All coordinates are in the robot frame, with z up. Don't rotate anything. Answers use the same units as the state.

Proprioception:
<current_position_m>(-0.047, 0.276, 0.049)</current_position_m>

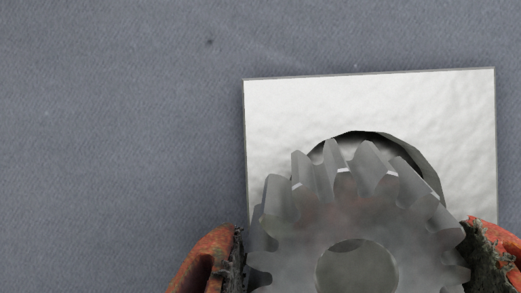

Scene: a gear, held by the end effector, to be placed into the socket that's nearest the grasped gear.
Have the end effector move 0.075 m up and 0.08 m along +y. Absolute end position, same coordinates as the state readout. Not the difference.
(-0.047, 0.356, 0.124)
